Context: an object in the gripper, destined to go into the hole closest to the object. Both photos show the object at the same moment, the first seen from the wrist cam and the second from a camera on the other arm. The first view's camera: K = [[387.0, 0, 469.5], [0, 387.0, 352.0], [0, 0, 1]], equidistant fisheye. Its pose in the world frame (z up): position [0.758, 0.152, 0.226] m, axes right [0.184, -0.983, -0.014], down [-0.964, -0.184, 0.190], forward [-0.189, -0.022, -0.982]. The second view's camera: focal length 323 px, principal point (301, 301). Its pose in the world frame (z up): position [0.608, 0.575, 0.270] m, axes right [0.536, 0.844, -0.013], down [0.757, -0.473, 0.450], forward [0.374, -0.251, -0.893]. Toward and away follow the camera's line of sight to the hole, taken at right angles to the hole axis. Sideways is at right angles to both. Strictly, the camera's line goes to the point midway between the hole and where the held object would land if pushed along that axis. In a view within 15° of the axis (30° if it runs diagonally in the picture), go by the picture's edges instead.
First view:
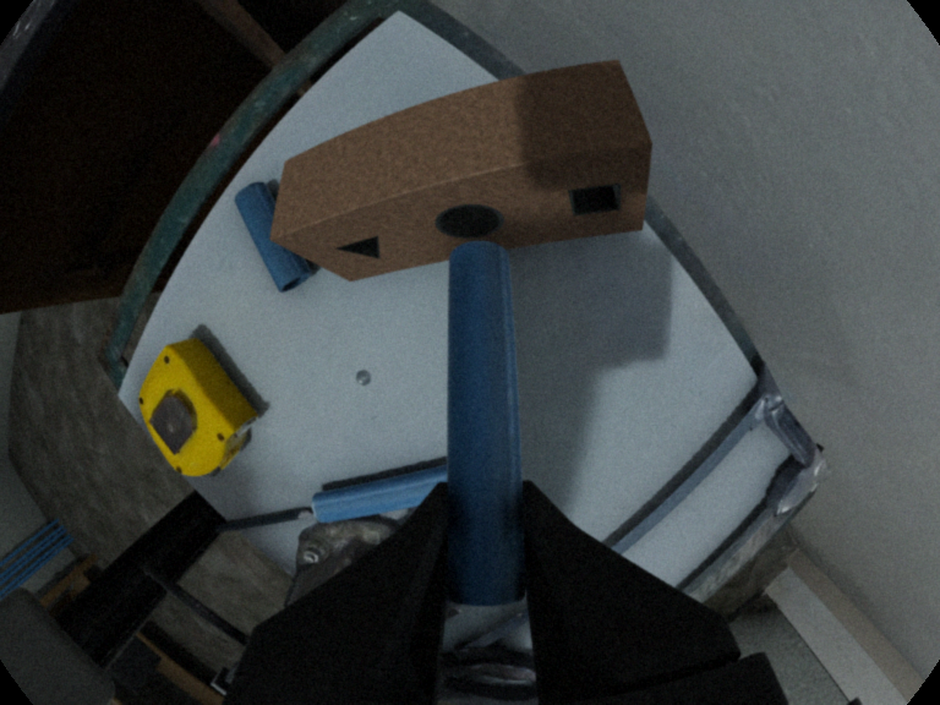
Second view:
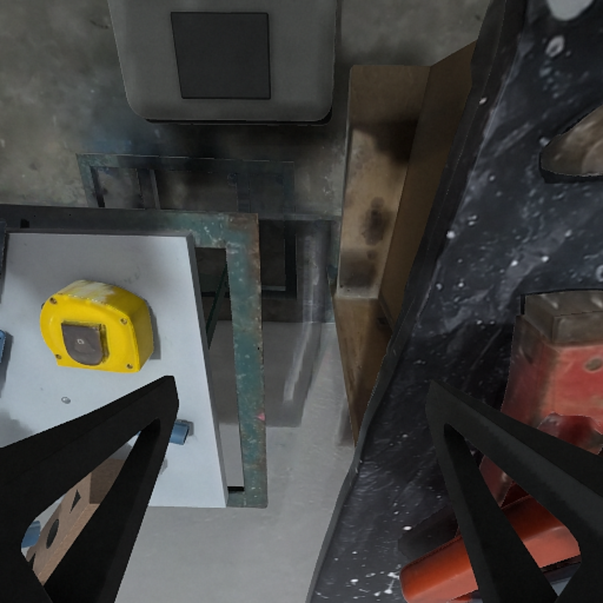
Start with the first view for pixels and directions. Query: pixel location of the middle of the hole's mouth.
(469, 222)

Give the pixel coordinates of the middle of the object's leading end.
(479, 258)

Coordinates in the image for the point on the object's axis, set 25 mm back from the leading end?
(480, 320)

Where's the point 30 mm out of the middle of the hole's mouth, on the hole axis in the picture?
(473, 298)

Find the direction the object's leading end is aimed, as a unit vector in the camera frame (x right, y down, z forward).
[-0.01, -0.92, 0.38]

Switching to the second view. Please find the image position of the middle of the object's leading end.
(35, 532)

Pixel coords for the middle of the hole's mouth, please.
(52, 533)

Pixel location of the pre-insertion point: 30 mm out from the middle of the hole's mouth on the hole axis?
(17, 534)

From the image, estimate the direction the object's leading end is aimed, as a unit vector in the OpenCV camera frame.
[0.59, 0.29, 0.75]

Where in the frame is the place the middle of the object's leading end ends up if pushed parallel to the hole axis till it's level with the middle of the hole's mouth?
(52, 532)

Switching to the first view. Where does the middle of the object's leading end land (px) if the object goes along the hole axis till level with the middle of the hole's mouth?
(477, 224)

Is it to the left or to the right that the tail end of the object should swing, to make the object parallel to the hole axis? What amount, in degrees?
1° right

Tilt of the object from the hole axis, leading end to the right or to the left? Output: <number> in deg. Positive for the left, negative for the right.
-1

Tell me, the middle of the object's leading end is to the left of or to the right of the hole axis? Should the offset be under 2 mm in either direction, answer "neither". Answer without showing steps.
Right

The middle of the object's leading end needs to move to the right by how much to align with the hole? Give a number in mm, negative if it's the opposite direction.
-2.7

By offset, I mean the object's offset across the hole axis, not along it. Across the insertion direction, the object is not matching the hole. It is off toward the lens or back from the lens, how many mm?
Back from the lens, 1.8 mm.

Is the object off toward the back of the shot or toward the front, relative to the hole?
Toward the back

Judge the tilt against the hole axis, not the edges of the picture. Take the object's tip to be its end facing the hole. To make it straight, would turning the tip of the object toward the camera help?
Yes

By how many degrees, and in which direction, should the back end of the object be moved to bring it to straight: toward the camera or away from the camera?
12°, away from the camera

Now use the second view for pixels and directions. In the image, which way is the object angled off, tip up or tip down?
Tip up

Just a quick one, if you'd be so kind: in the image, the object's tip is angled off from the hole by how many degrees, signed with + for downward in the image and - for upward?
-11°
